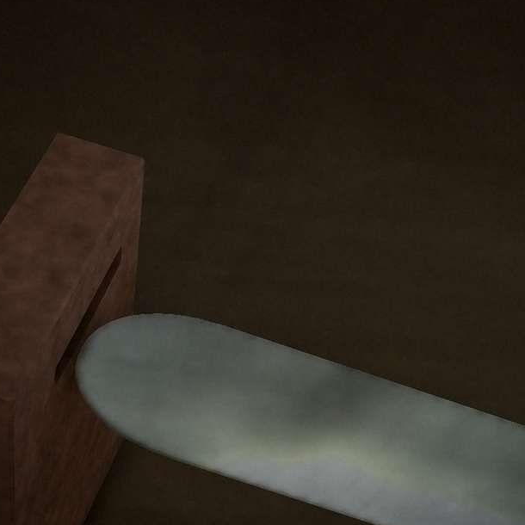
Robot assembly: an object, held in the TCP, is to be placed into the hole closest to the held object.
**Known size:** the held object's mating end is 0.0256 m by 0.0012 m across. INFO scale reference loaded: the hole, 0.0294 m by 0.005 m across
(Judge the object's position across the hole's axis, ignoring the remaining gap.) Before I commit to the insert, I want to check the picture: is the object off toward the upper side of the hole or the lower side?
It's off toward the lower side in the picture.
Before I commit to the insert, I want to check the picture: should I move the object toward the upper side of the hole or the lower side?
Move it toward the upper side in the picture.
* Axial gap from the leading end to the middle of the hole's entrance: 1.1 mm
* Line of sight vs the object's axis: 83°
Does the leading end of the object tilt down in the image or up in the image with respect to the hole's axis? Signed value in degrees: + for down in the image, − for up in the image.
-1
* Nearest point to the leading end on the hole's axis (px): [95, 315]
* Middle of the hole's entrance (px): [89, 314]
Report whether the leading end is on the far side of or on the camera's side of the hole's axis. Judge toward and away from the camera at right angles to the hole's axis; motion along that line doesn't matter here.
Camera's side
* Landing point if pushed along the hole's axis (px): [73, 349]
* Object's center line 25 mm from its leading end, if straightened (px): [228, 396]
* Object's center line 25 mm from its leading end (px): [228, 400]
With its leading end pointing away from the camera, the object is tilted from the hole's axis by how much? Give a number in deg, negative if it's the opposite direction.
-6
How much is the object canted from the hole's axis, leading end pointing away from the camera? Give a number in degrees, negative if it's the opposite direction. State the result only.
-6
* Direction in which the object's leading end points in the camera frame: [-0.95, -0.32, -0.05]
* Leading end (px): [79, 351]
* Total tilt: 6°
